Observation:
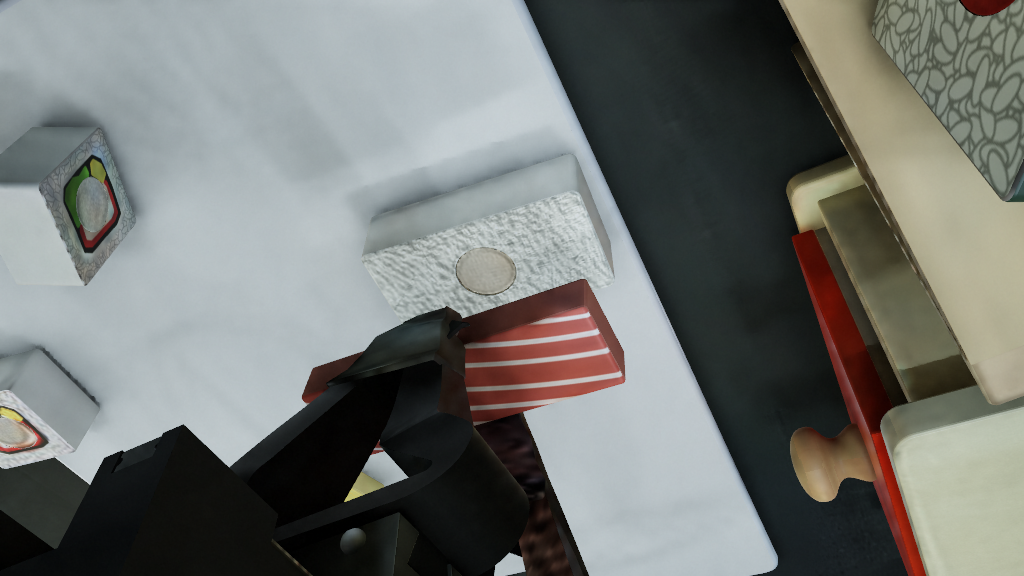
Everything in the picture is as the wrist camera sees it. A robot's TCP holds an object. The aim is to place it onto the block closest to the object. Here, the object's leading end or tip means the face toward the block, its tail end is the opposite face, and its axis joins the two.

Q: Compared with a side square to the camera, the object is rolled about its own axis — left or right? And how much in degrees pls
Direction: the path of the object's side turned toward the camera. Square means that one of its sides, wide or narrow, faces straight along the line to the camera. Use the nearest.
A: 35 degrees left

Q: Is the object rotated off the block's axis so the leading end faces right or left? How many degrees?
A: 1 degree right

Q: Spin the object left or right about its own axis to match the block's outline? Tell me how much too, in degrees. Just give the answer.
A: 4 degrees right

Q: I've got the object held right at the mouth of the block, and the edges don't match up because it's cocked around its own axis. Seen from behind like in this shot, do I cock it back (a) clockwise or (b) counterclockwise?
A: a

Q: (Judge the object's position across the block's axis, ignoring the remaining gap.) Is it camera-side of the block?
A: Yes.

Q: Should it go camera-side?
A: No.
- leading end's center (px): (463, 359)
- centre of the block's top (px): (488, 271)
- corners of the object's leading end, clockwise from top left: (309, 367), (585, 275), (625, 352), (362, 429)
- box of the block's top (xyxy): [358, 188, 616, 342]
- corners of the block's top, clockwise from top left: (358, 257), (577, 188), (616, 285), (413, 342)
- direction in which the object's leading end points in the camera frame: [0.06, -0.62, 0.78]
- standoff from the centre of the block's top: 52 mm
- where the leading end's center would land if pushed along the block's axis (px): (479, 237)
